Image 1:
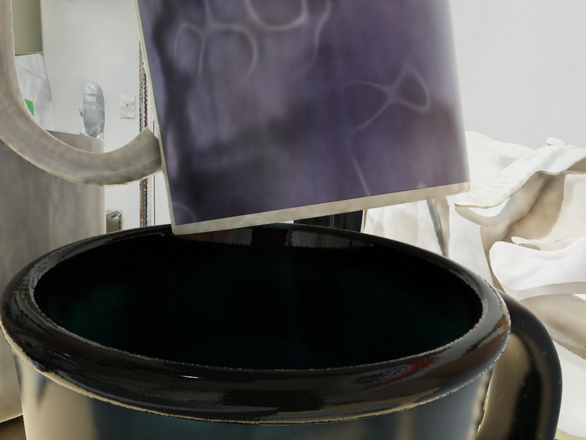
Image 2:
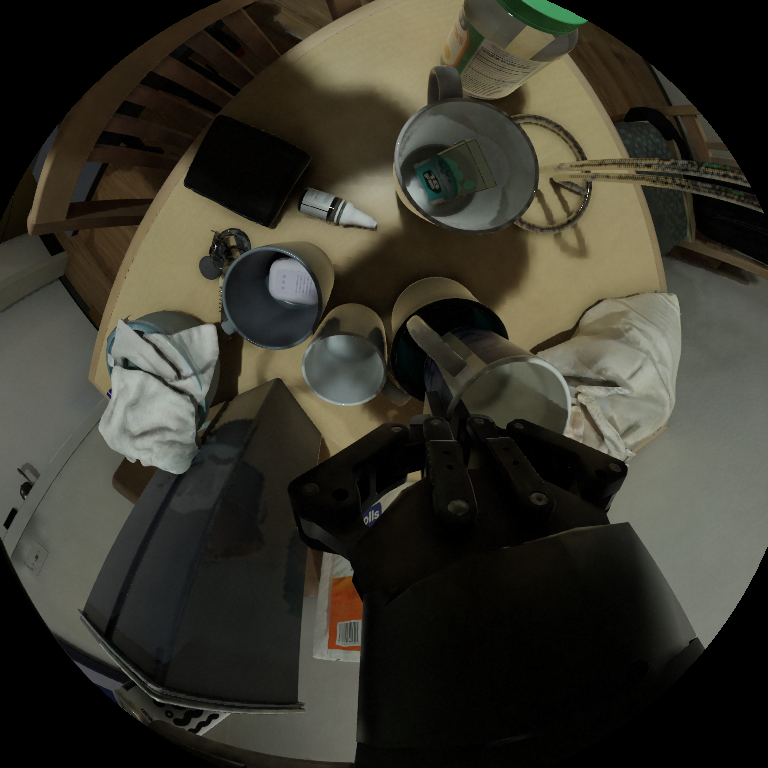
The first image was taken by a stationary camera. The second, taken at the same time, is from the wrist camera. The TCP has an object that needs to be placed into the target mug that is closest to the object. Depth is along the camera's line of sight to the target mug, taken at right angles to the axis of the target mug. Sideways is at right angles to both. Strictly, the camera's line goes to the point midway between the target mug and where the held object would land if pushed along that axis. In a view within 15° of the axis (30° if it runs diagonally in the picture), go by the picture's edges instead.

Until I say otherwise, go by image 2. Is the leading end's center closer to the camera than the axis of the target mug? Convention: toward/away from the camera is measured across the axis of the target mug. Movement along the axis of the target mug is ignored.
no
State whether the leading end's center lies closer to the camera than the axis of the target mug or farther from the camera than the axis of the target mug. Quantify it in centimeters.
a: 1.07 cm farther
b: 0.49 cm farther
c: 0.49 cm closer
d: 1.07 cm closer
a
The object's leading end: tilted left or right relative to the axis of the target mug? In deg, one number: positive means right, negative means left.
-6
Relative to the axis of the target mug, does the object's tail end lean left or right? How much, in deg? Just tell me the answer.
6° right
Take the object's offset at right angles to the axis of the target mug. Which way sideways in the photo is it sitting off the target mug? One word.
right
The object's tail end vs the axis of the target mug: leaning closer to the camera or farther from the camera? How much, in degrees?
12° closer
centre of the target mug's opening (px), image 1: [272, 255]
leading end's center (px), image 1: [316, 212]
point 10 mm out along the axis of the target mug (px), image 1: [274, 216]
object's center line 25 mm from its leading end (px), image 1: [302, 121]
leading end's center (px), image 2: [468, 371]
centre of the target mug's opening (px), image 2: [452, 358]
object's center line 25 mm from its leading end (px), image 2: [477, 381]
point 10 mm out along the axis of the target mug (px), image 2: [454, 364]
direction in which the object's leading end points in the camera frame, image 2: [0.00, -0.36, 0.93]
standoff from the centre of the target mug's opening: 1.06 cm
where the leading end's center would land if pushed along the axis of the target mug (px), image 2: [465, 364]
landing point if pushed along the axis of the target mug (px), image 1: [313, 250]
